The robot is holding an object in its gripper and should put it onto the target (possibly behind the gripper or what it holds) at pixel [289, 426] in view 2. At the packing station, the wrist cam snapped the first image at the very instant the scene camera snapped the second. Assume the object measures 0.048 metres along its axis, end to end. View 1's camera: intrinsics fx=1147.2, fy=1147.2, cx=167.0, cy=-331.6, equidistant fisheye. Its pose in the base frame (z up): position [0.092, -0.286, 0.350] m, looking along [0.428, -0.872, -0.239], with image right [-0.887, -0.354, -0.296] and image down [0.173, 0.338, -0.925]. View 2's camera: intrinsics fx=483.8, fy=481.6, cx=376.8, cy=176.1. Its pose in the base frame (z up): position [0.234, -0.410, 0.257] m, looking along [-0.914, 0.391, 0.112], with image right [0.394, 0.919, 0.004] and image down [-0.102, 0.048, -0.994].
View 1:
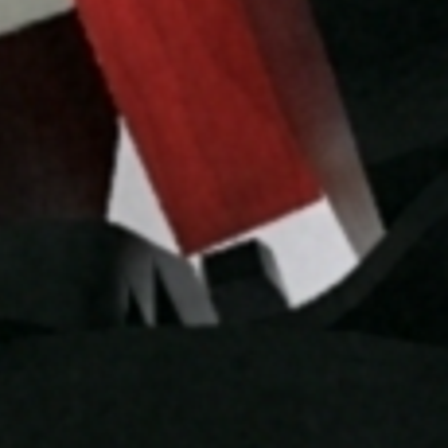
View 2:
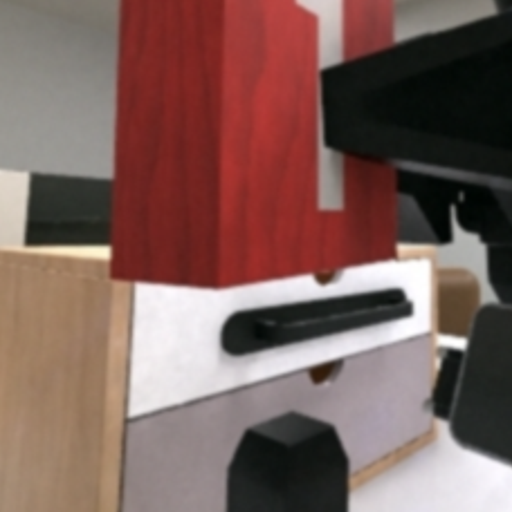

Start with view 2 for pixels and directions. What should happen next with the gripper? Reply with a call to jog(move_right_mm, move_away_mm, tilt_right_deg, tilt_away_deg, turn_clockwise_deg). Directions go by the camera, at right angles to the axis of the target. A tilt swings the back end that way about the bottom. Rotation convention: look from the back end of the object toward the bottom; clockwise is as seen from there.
jog(2.0, -2.0, 1, 1, 13)
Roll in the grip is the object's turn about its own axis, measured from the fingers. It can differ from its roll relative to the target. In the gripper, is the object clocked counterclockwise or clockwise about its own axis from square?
counterclockwise
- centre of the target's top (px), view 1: (232, 262)
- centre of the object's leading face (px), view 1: (210, 151)
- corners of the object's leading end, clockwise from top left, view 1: (117, 108), (231, 61), (325, 201), (183, 261)
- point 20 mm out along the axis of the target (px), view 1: (194, 166)
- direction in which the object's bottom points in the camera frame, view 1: [0.30, 0.93, 0.21]
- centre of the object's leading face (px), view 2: (278, 268)
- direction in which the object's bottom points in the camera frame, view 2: [0.01, 1.00, -0.09]
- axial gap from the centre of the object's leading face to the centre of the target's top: 21.6 mm
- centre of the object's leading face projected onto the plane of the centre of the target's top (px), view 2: (274, 421)
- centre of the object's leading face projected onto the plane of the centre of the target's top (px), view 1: (251, 255)
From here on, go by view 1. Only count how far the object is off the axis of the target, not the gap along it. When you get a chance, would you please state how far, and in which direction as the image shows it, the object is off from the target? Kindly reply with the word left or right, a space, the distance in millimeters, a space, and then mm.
right 2.9 mm
